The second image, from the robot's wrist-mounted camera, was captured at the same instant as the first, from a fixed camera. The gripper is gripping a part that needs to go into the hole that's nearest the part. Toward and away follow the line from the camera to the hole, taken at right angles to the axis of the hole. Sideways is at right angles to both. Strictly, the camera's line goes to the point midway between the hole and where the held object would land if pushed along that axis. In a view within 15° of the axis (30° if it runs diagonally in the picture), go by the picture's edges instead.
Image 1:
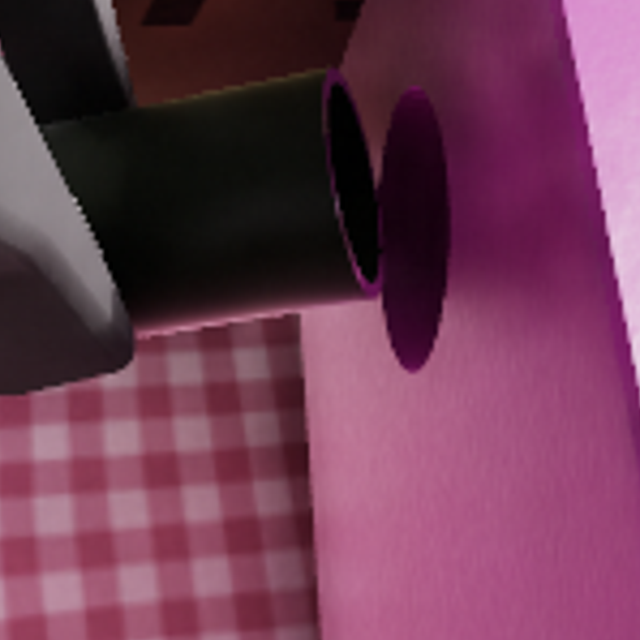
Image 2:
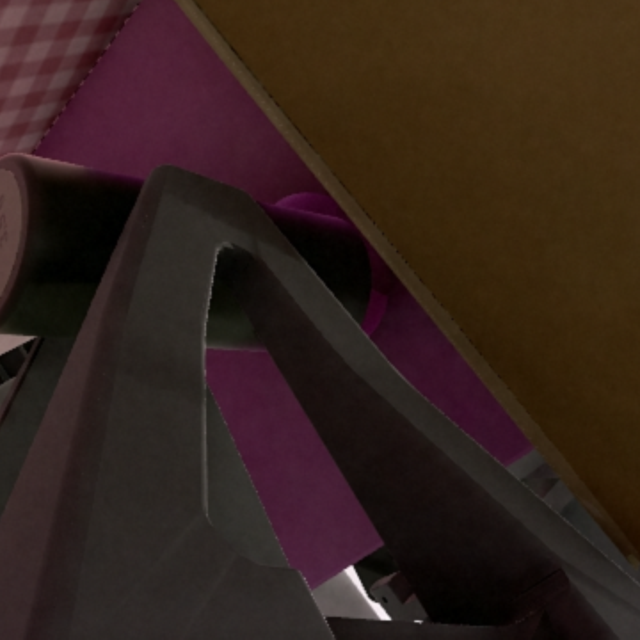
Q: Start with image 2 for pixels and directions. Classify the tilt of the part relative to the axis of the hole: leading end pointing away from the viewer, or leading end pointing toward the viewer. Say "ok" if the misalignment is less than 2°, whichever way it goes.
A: toward

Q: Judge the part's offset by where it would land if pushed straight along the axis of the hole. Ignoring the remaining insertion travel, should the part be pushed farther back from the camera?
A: Yes.

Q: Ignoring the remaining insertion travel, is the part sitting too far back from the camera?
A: No.

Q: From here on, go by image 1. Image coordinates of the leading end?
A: (355, 182)

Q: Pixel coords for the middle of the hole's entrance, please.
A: (409, 228)

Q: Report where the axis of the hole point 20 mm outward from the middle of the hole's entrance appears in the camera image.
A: (191, 224)

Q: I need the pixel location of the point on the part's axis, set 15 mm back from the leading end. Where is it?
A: (198, 210)

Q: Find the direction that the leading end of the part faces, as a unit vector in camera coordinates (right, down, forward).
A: [0.96, -0.19, -0.23]

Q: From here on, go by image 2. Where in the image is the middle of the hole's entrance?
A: (316, 271)

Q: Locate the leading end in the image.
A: (321, 284)

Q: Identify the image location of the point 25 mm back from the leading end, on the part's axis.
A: (188, 266)

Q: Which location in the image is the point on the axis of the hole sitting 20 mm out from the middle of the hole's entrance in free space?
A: (243, 309)

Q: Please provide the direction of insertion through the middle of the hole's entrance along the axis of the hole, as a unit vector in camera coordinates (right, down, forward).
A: [0.55, -0.14, 0.82]

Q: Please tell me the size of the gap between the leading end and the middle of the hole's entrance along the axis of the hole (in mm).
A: 5

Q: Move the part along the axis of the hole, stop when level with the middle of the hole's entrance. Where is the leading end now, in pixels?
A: (339, 275)

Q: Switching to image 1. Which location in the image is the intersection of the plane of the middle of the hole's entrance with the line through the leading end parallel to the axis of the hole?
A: (413, 183)
